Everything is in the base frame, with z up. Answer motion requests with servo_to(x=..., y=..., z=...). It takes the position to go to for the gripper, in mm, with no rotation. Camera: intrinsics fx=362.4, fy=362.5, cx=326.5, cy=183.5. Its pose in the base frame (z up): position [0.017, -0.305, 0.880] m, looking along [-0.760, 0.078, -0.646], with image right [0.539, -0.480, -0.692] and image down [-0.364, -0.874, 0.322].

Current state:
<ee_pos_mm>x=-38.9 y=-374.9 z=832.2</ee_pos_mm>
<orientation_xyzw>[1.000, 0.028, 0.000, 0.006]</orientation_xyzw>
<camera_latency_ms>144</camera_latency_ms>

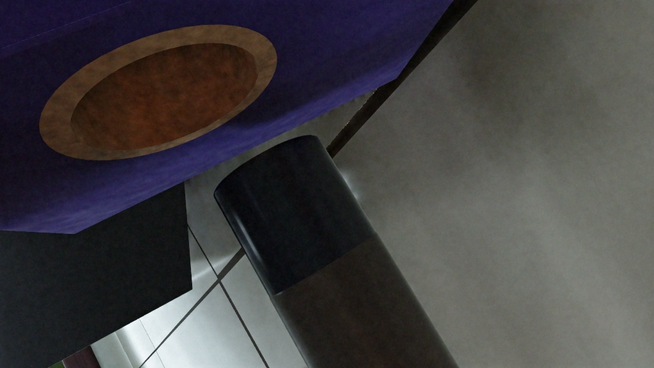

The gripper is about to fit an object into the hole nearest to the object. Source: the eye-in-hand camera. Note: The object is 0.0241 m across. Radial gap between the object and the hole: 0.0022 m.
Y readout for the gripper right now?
-374.9 mm
